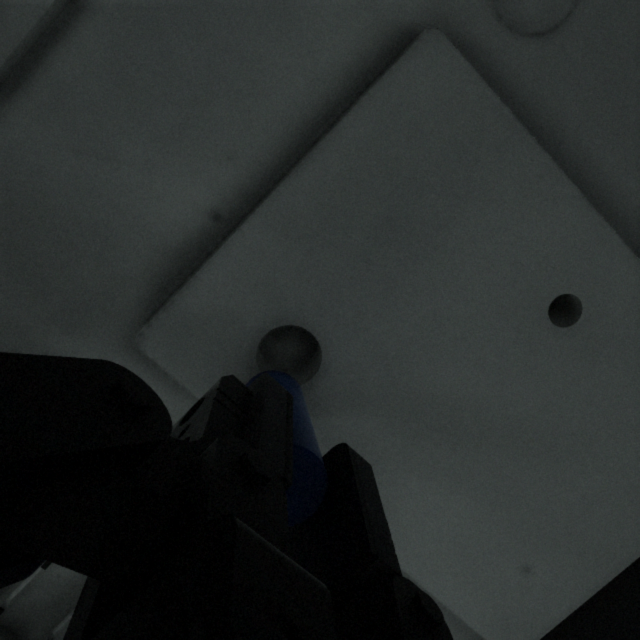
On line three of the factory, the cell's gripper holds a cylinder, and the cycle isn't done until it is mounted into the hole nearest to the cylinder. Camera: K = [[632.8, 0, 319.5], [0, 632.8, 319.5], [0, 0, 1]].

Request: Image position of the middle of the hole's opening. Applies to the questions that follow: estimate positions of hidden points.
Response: (289, 356)

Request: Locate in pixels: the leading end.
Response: (272, 400)

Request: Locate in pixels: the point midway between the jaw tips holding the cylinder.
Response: (281, 466)

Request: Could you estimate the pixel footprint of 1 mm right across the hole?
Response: 3.9

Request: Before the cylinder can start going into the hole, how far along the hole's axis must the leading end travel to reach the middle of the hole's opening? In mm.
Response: 4.6 mm

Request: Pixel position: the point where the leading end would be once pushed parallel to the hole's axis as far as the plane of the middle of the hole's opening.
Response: (272, 393)

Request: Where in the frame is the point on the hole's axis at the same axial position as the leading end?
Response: (289, 362)

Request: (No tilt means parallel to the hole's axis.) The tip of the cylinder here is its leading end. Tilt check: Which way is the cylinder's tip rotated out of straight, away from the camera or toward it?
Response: The tip is rotated 5° away from the camera.

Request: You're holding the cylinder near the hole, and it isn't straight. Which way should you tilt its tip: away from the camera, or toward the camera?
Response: toward

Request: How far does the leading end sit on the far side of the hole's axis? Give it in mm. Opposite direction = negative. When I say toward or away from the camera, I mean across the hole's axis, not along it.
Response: 10.0

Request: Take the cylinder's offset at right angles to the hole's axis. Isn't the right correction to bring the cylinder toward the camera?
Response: Yes
